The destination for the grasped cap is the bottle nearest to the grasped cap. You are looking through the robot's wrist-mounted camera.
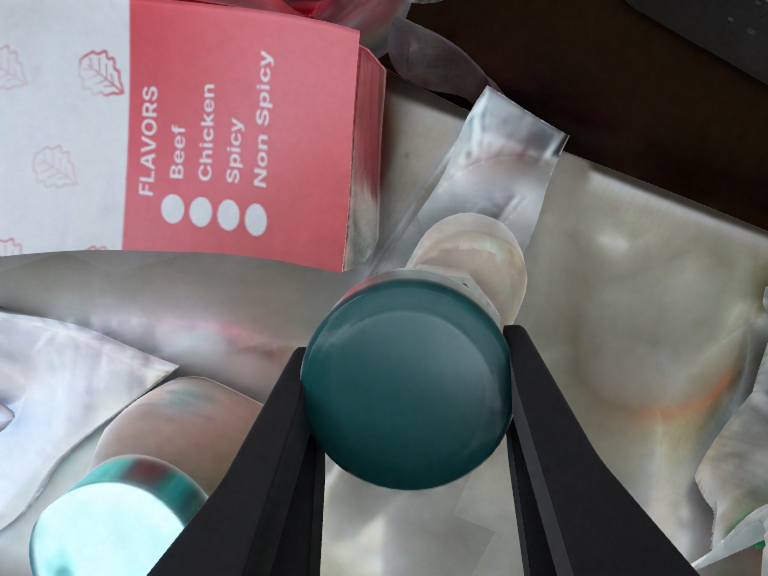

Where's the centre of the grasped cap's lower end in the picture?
[409, 358]
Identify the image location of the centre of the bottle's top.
[436, 335]
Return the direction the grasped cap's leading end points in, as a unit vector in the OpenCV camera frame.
[0.06, -0.13, 0.99]
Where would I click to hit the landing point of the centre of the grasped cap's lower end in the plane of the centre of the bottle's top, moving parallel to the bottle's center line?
[413, 333]
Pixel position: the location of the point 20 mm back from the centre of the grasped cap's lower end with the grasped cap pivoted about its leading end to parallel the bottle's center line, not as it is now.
[405, 387]
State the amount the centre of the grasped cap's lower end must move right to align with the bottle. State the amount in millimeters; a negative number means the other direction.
5
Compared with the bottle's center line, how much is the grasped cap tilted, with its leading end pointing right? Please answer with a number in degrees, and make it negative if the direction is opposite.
-1.0
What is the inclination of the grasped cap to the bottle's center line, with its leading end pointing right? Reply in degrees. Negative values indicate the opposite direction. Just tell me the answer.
-1.0
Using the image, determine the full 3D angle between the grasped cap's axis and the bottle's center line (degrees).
1.0 degrees
